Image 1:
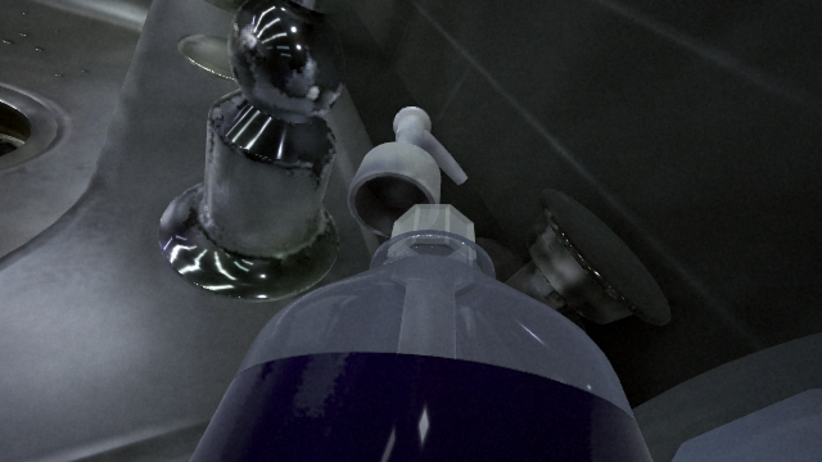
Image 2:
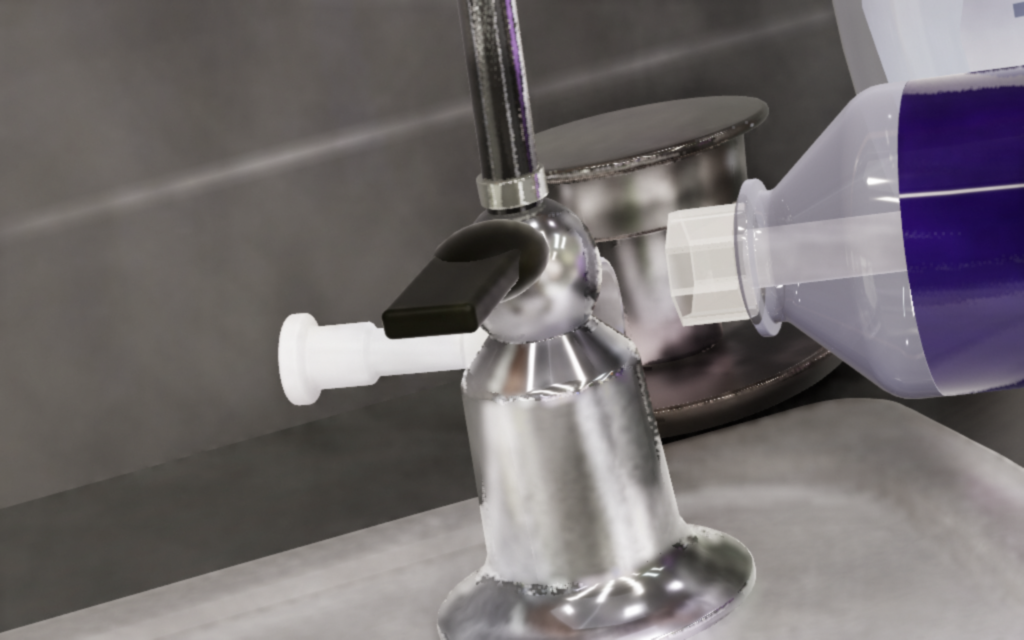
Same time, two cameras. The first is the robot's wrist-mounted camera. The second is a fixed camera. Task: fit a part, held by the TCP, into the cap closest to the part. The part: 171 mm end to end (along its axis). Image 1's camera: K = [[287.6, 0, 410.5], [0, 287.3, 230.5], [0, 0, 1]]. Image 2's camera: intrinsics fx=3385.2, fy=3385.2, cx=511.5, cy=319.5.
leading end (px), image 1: (433, 234)
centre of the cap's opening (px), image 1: (392, 208)
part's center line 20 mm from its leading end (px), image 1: (428, 312)
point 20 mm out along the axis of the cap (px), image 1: (376, 269)
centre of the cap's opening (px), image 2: (608, 335)
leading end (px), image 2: (681, 267)
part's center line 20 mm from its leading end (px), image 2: (809, 253)
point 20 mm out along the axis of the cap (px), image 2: (737, 327)
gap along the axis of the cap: 10.5 mm
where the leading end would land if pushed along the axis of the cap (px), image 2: (614, 272)
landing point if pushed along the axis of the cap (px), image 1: (436, 205)

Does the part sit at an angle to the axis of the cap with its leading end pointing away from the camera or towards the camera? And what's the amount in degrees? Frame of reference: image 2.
1° away

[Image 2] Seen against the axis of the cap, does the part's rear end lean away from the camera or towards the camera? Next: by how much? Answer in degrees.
1° towards

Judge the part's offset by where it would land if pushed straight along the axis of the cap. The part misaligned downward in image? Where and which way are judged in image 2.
No

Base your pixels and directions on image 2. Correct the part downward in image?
Yes

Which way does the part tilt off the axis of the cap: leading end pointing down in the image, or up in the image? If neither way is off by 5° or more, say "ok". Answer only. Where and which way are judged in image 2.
ok

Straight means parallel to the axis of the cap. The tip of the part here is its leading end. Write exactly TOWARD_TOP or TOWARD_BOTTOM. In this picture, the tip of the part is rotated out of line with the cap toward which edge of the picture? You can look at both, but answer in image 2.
TOWARD_BOTTOM

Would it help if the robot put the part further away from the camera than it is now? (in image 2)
No

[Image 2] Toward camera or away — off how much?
6.5 mm away from the camera.
